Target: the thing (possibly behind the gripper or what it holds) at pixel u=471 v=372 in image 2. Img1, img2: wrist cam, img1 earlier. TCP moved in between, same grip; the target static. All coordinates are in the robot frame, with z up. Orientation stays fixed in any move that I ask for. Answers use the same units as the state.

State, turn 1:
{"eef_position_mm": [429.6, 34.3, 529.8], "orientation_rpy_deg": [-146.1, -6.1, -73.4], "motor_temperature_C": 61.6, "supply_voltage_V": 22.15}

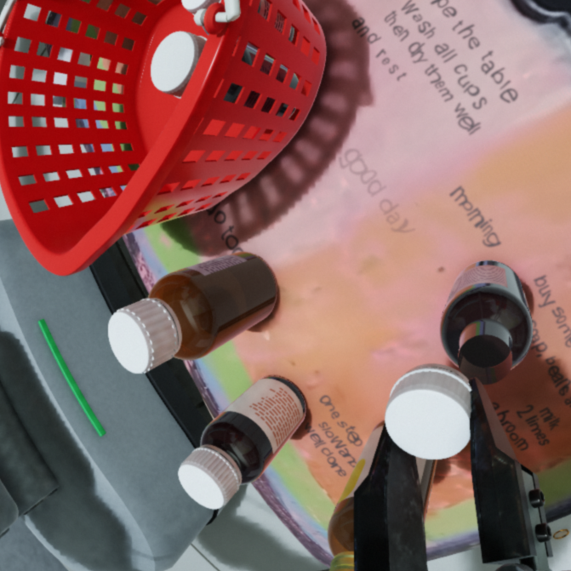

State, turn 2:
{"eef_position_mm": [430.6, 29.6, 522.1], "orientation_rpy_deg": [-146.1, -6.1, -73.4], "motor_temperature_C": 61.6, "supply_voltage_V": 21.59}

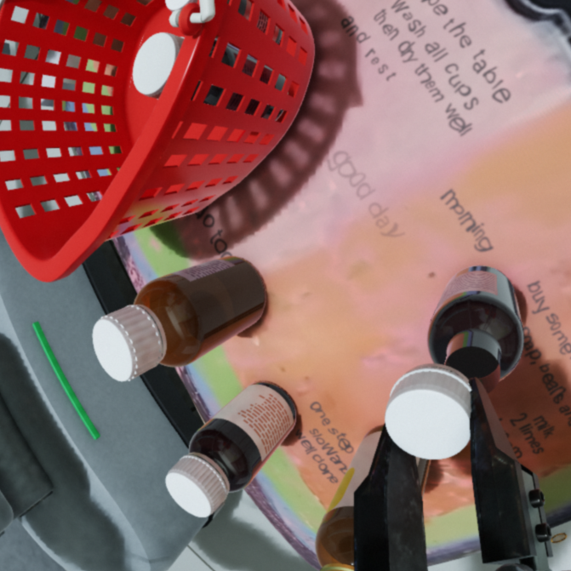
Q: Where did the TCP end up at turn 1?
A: [429.6, 34.3, 529.8]
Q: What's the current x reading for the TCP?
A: 430.6 mm
